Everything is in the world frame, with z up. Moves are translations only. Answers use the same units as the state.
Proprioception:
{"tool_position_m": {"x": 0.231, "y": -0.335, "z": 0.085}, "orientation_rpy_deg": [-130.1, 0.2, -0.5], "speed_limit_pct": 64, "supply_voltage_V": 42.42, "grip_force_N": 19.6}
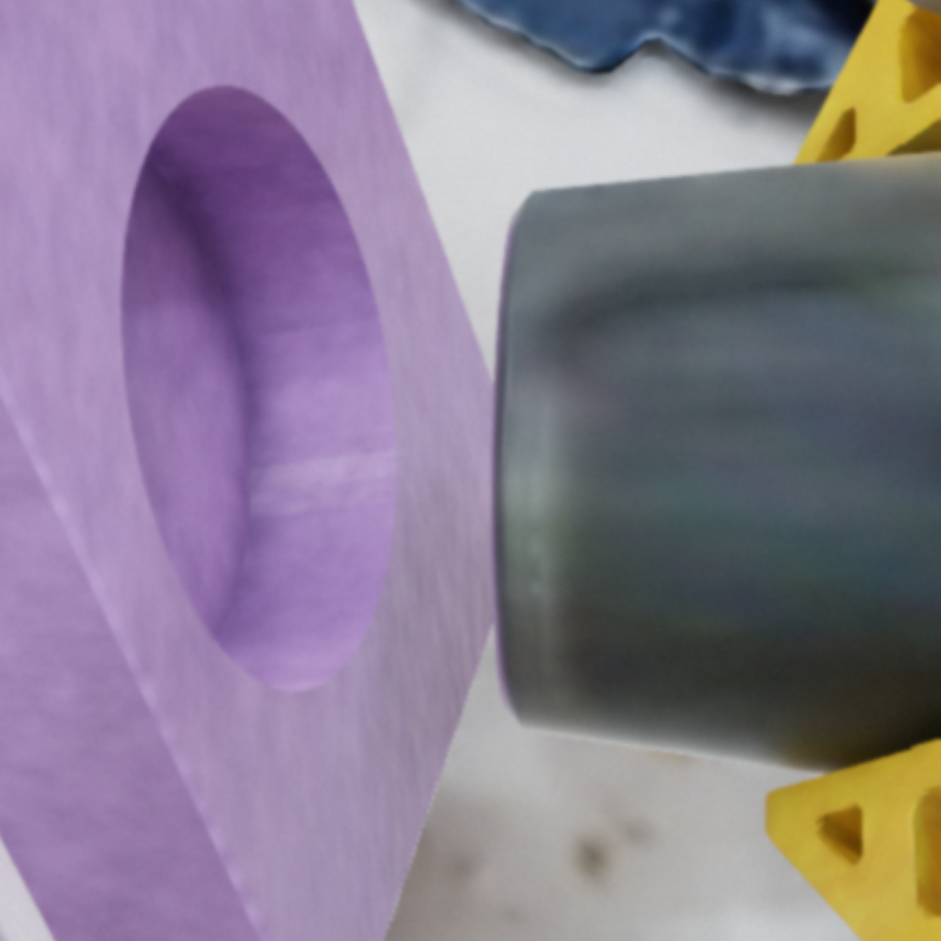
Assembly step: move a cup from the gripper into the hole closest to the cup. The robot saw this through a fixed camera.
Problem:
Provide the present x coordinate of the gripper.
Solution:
0.231 m
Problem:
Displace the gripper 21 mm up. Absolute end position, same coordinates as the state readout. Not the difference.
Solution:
{"x": 0.231, "y": -0.335, "z": 0.106}
